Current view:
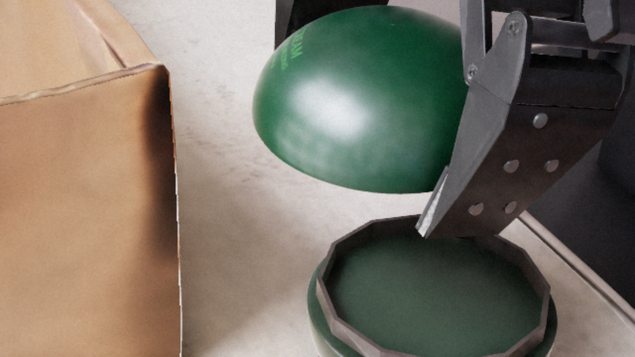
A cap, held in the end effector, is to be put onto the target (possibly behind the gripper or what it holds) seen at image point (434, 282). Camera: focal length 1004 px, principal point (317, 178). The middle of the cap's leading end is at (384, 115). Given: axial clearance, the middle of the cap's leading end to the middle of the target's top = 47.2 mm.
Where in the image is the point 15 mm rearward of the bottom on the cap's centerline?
(388, 70)
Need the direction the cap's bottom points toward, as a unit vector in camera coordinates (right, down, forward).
[-0.04, 0.80, 0.61]
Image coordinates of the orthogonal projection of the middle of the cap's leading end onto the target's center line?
(453, 149)
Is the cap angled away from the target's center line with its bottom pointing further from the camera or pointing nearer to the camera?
Further
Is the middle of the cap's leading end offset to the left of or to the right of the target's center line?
Left
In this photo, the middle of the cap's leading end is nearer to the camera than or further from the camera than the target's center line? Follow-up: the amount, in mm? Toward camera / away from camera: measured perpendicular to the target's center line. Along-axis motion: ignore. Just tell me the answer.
Further, 14 mm
